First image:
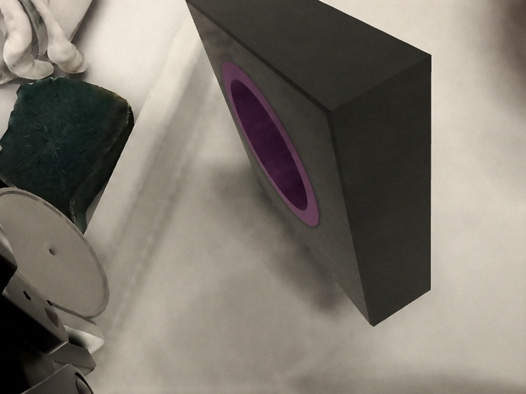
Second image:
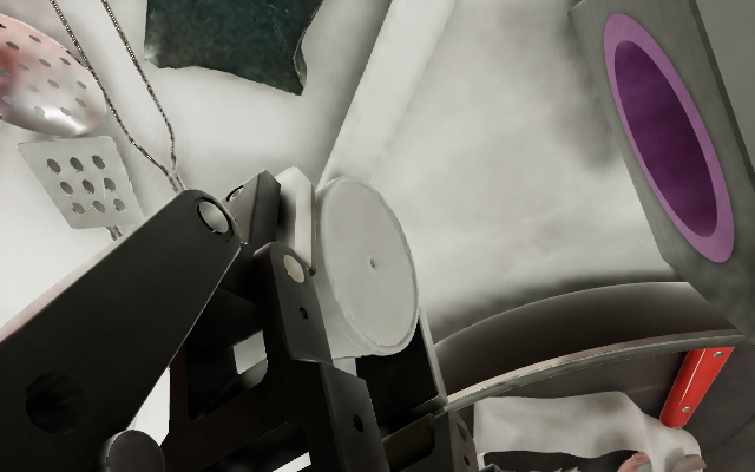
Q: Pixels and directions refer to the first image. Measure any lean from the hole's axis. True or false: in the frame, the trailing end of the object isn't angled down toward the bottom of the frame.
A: False
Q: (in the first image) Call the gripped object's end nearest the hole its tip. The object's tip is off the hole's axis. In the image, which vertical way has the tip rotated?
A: Up
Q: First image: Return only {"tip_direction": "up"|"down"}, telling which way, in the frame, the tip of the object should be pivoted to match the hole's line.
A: {"tip_direction": "down"}
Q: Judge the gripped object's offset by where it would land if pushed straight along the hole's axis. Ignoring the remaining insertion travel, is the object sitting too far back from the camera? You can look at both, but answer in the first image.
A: No.
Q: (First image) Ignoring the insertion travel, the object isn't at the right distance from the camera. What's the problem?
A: It's too close to the camera.
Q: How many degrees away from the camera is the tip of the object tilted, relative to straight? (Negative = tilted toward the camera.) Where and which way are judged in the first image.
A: -9°
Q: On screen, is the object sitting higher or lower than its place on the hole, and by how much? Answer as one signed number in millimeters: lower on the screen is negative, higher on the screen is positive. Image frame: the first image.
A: +4.1 mm
